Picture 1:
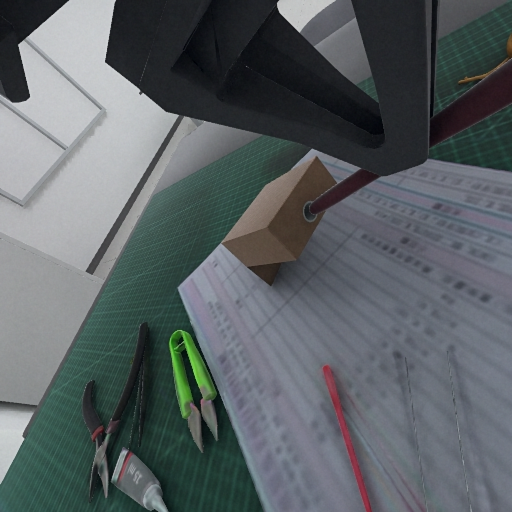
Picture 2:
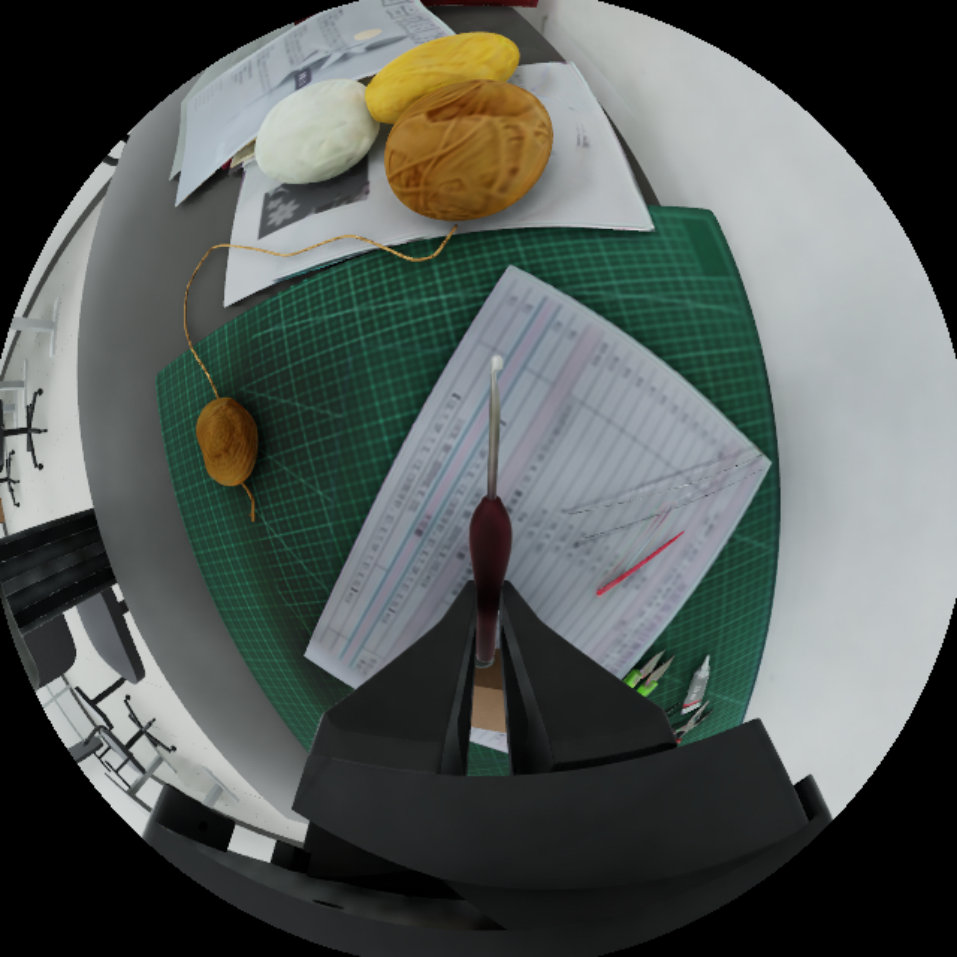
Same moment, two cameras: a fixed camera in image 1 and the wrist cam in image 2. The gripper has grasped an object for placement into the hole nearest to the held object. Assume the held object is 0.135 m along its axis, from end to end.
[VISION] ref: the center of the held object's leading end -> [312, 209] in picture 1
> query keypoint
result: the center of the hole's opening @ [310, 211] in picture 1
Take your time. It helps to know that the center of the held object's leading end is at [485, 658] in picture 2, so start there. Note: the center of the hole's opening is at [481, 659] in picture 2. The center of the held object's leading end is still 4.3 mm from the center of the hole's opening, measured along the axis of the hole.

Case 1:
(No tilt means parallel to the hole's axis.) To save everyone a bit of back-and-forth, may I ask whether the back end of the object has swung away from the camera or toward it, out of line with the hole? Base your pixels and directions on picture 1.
Toward

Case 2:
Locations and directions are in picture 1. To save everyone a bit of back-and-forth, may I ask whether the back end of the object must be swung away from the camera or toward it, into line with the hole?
Away

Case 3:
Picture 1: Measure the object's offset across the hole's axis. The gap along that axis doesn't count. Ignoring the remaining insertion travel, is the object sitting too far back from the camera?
No.

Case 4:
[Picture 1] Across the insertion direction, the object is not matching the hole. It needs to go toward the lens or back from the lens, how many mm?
Back from the lens, 2.8 mm.

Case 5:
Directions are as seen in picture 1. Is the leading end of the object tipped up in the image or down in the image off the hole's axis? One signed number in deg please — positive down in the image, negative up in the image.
9

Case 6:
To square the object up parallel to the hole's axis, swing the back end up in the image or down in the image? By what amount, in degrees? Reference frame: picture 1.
down, 9°
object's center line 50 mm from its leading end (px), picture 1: [393, 157]
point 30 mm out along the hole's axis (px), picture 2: [481, 620]
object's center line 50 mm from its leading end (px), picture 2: [487, 605]
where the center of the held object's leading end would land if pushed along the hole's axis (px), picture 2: [484, 663]
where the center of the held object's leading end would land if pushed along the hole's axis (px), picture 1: [306, 211]
